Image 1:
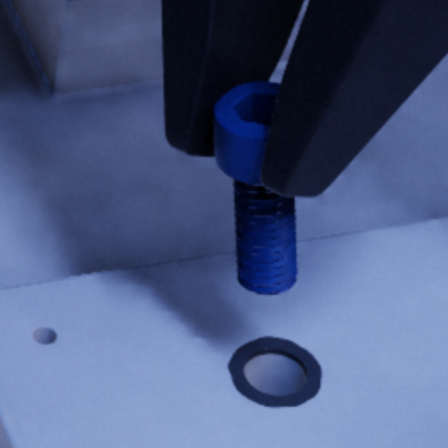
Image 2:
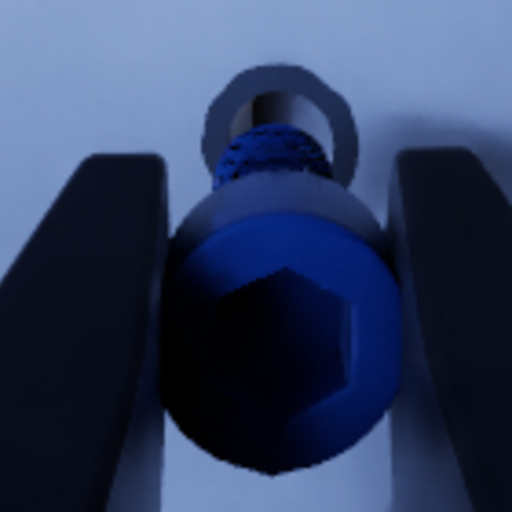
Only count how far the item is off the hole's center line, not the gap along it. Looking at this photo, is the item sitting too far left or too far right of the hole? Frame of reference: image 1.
It's sitting too far left.

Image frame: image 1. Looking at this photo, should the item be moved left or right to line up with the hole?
It should be moved right.

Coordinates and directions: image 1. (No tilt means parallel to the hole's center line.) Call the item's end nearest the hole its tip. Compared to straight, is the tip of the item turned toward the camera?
Yes

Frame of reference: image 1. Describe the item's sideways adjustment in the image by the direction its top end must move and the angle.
Right, 10°

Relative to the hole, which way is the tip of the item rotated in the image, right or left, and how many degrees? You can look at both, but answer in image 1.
Right, 10 degrees
